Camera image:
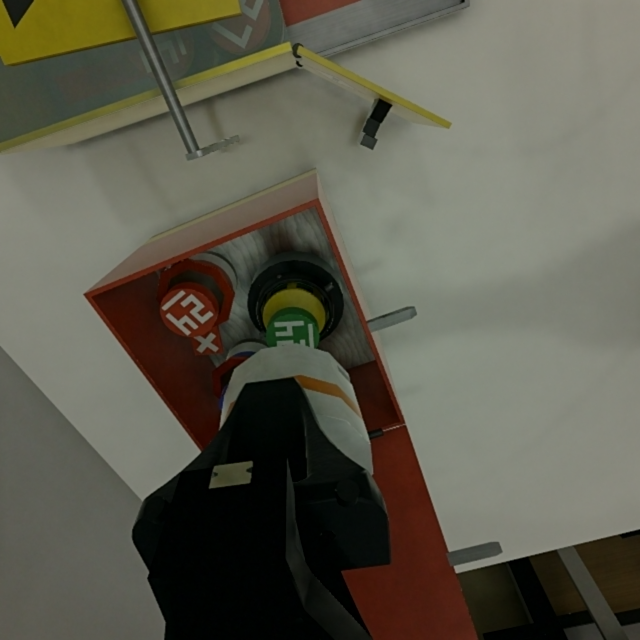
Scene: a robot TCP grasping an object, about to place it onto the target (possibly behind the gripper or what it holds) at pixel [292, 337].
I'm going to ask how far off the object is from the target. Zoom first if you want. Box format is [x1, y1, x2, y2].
[190, 320, 370, 500]
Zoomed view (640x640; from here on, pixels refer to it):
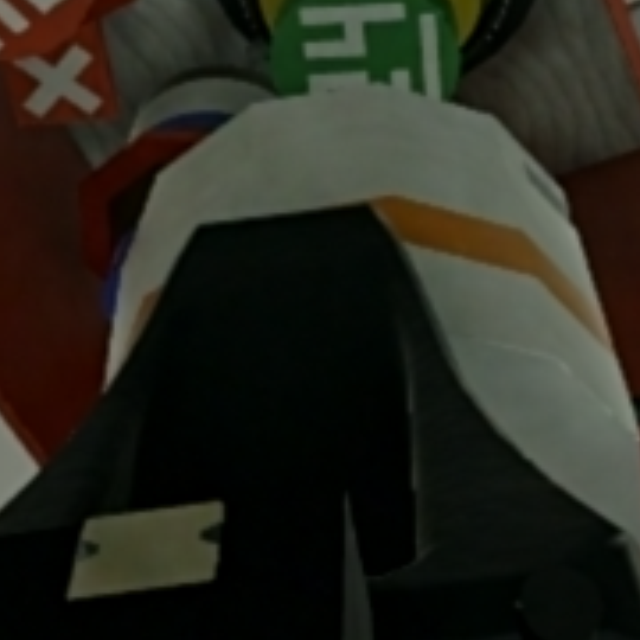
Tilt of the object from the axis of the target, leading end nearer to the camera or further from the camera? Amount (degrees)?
1° further
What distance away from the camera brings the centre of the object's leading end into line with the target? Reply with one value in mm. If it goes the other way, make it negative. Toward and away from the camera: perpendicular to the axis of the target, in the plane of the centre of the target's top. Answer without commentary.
-4.1
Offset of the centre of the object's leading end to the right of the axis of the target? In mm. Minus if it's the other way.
0.6
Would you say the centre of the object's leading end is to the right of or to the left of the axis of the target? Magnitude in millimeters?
0.6 mm right
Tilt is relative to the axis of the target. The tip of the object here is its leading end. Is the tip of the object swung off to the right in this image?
No.
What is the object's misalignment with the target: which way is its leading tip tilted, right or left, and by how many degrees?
Left, 6 degrees
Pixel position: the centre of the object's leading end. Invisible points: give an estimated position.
(353,275)
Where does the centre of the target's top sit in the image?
(364,63)
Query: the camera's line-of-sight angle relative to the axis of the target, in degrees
31
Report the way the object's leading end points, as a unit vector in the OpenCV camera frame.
[-0.12, -0.46, 0.88]
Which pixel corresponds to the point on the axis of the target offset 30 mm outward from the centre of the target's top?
(357,163)
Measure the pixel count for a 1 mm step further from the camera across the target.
5.0
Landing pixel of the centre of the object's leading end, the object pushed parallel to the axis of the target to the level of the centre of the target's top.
(366,83)
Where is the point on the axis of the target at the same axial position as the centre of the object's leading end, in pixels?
(351,252)
